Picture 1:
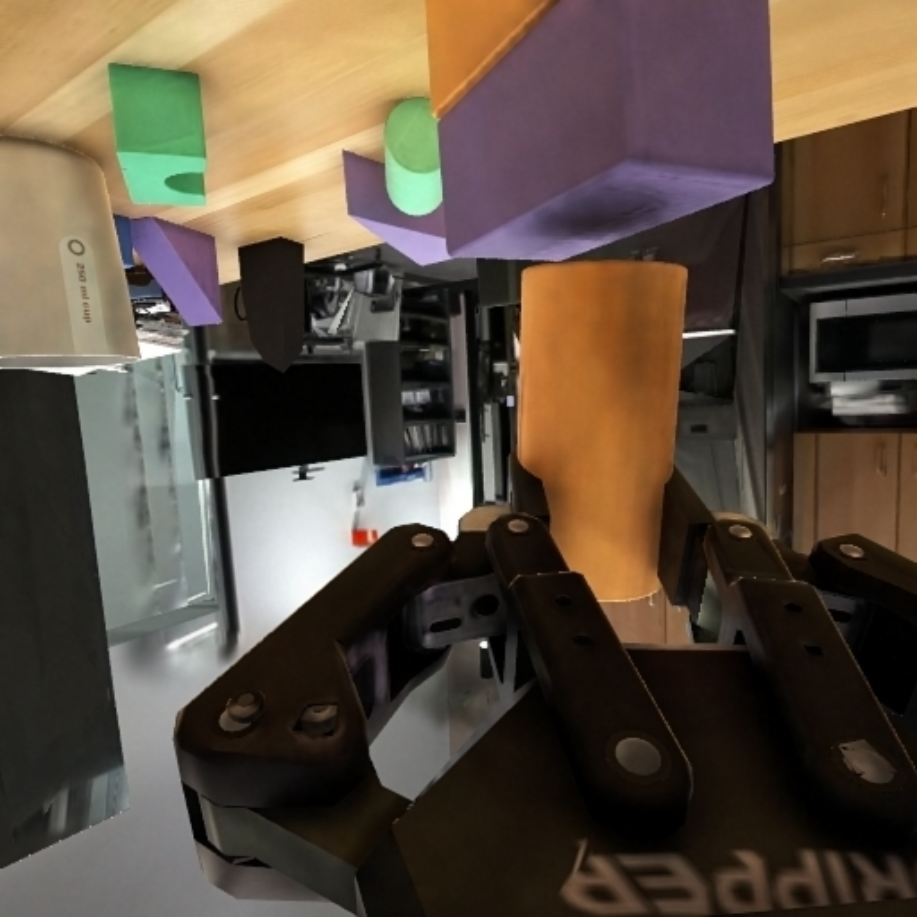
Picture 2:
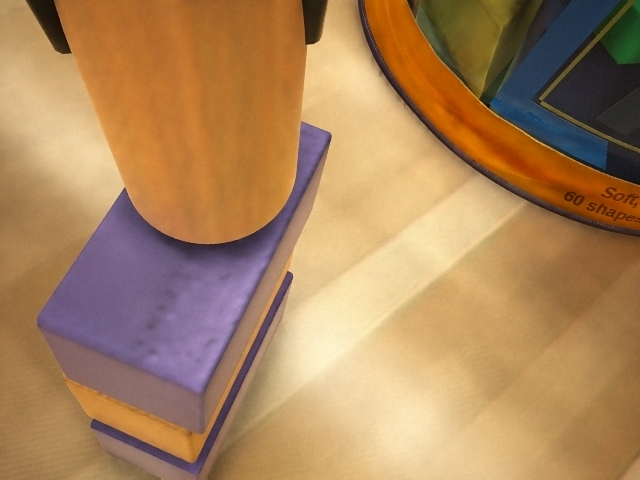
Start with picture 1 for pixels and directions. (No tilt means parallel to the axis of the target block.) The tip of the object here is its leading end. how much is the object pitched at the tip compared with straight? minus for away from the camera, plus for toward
+4°
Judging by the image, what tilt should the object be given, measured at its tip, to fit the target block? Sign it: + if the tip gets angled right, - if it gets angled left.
-5°
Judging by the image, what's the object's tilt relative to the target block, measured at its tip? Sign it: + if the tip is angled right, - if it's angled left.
5°
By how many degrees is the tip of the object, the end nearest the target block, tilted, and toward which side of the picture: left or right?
5° to the right
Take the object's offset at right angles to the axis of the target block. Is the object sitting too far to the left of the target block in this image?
No
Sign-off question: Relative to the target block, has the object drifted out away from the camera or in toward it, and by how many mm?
In toward the camera, 5 mm
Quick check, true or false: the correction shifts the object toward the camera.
False
